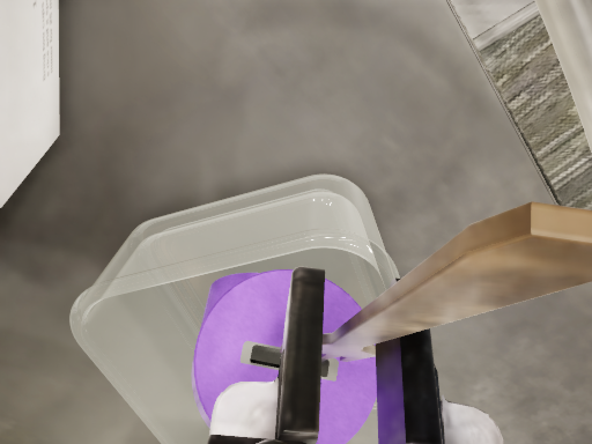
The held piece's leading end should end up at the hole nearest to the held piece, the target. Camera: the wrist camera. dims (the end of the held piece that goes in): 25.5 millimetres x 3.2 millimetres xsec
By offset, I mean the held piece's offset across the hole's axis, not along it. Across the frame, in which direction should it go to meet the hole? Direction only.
left
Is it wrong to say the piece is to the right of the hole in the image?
No
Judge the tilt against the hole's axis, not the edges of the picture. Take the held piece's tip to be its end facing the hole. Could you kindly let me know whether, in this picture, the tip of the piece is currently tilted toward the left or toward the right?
The tip is tilted toward the right.
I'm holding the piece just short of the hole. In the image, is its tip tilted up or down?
Up
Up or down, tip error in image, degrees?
Up 4°
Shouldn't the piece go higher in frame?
No
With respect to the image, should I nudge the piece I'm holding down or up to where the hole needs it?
down
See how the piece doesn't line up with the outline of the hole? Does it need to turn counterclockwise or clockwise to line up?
clockwise
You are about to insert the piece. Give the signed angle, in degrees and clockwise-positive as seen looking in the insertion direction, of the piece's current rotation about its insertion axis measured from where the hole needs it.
-3°
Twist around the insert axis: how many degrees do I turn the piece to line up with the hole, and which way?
3°, clockwise
